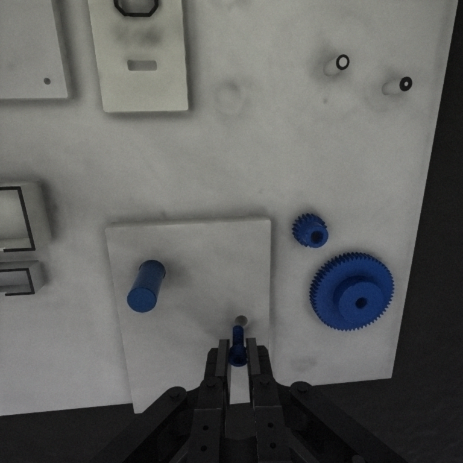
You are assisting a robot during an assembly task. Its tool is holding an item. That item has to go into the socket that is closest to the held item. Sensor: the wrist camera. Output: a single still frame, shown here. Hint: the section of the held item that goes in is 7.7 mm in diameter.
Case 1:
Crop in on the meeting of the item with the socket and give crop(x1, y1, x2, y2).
crop(190, 280, 290, 380)
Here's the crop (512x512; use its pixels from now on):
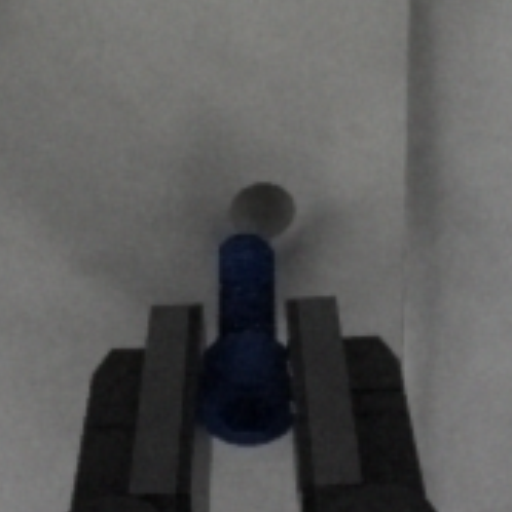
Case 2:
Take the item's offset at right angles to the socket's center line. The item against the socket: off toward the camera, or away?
away
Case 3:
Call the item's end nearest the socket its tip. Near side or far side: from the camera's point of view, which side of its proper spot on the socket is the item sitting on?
Far side
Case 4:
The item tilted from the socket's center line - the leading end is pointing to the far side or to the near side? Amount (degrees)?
near side, 9°
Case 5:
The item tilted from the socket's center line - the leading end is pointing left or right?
right
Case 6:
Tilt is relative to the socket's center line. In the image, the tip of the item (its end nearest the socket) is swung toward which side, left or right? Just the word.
right
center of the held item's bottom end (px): [246, 252]
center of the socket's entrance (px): [261, 212]
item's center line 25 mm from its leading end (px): [247, 405]
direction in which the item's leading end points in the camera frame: [0.02, -0.47, 0.88]
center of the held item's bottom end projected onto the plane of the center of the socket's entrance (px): [245, 246]
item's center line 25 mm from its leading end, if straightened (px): [270, 376]
